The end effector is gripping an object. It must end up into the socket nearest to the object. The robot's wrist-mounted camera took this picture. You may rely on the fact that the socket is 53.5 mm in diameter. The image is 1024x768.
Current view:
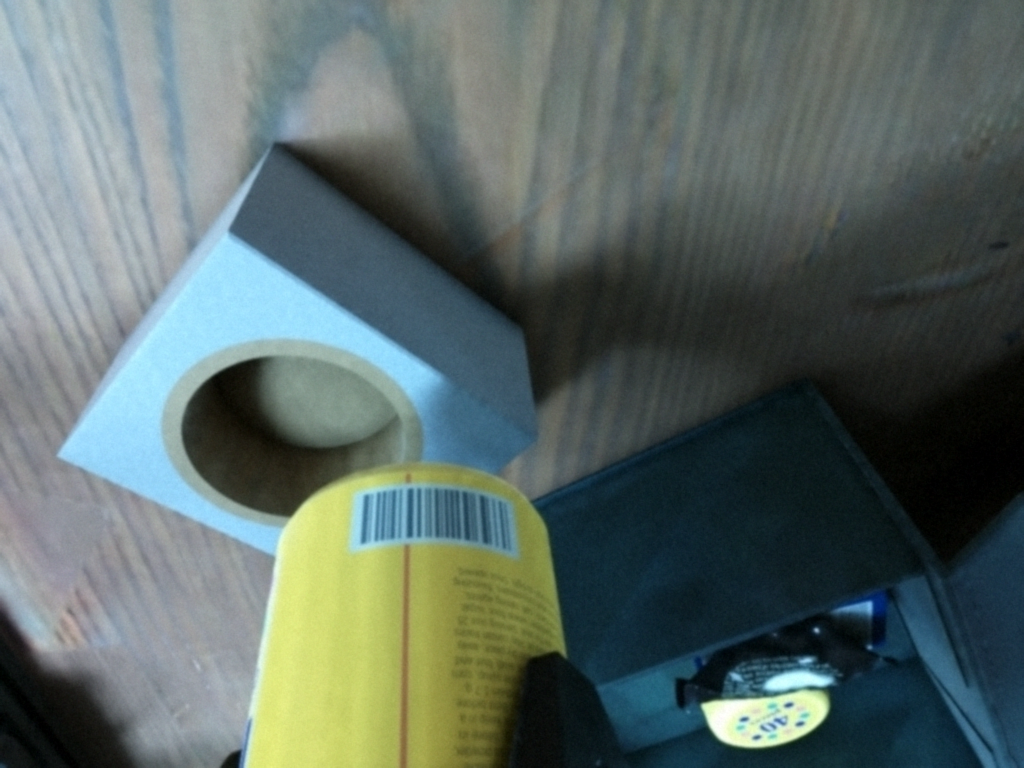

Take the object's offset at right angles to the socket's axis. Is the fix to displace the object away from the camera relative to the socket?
Yes

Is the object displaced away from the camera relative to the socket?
No

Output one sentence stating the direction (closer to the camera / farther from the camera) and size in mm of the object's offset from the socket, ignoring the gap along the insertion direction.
The object is 16.4 mm closer to the camera.

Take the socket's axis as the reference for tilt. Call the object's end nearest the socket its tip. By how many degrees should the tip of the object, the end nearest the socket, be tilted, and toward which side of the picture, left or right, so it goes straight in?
2.7° to the right

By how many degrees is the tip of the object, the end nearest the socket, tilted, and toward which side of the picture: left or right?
2.7° to the left

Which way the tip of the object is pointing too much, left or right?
It points too much to the left.

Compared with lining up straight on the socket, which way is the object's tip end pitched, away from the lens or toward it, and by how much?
Toward the lens, 7.7°

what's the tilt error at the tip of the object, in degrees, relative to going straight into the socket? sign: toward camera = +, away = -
+7.7°

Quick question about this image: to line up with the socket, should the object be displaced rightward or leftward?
It should be displaced leftward.
